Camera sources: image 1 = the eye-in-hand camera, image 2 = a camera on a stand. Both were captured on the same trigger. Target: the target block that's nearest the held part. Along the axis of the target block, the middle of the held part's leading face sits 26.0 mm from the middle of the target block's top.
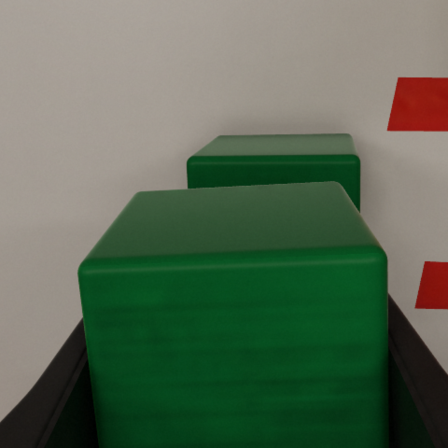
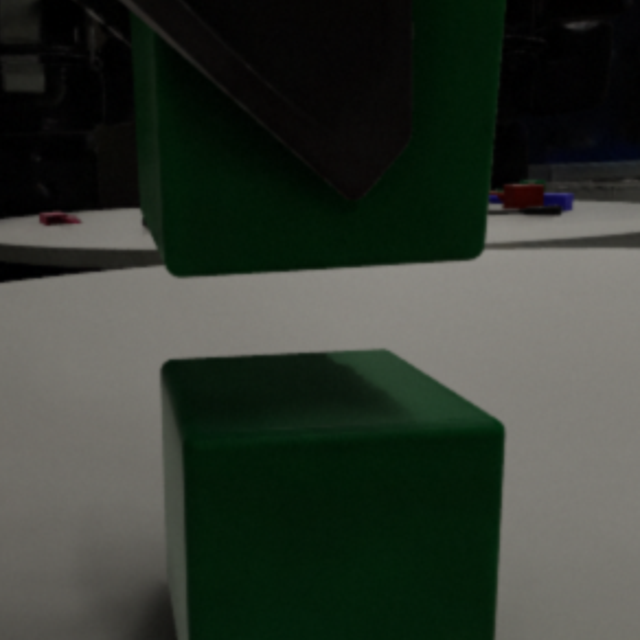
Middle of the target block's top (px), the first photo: (271, 242)
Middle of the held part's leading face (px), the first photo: (242, 281)
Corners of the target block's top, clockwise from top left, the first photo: (185, 159), (359, 157), (358, 324), (193, 317)
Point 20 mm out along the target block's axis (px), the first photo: (264, 266)
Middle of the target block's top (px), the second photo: (306, 382)
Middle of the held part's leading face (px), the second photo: (287, 237)
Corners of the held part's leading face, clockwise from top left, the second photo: (141, 218), (371, 205), (487, 262), (167, 282)
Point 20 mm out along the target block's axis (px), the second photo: (305, 272)
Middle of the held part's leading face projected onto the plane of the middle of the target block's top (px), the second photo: (288, 376)
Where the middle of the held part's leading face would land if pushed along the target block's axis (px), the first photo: (255, 248)
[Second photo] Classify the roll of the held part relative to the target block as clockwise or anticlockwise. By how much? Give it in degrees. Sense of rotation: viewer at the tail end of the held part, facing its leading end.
Anticlockwise, 1°
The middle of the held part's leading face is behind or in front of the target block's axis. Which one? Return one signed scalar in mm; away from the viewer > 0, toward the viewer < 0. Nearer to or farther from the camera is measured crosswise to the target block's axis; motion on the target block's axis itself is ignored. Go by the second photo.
4.2
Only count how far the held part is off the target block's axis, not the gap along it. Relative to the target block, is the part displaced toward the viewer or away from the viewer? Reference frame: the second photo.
Away from the viewer
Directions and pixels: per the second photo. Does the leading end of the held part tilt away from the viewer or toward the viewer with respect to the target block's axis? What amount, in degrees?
Away, 8°
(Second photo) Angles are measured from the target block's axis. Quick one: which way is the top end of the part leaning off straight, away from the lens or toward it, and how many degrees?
Toward the lens, 8°
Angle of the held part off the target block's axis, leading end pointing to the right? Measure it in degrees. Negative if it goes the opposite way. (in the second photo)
-1
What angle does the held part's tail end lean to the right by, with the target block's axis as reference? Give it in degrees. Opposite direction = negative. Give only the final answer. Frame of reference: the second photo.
1
